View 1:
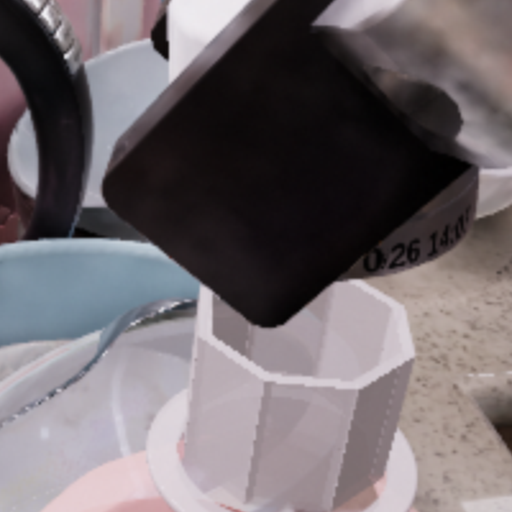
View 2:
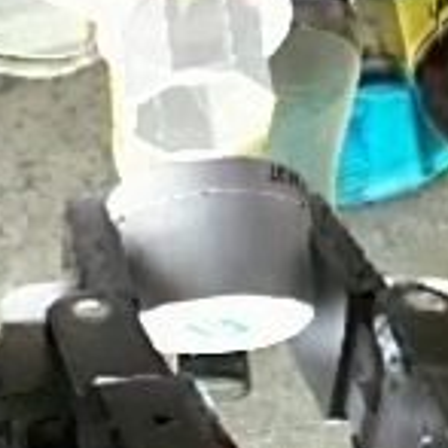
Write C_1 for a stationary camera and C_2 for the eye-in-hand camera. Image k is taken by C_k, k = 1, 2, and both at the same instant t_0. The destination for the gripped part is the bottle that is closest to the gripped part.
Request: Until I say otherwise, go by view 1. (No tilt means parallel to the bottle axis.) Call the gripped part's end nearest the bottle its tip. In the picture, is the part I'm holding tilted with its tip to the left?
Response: No

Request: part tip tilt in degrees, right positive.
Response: 8

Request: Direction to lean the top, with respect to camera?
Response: Away from the camera.
